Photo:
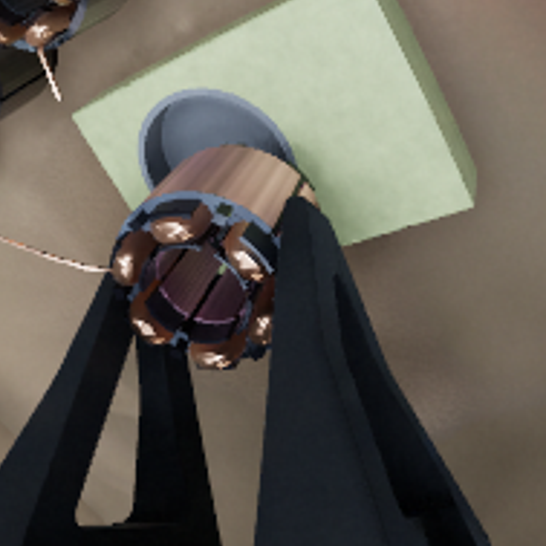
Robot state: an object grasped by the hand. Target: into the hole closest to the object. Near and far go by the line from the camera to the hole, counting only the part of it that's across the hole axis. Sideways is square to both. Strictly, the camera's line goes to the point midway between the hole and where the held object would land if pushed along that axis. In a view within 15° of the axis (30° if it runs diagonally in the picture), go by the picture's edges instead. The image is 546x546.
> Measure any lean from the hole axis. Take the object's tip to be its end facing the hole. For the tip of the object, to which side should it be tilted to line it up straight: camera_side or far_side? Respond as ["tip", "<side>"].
["tip", "camera_side"]

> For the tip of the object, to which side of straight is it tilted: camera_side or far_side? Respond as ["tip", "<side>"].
["tip", "far_side"]

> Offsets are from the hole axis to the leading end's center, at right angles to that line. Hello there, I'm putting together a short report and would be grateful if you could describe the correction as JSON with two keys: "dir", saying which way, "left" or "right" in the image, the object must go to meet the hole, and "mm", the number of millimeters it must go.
{"dir": "left", "mm": 12}

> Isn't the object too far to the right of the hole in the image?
Yes
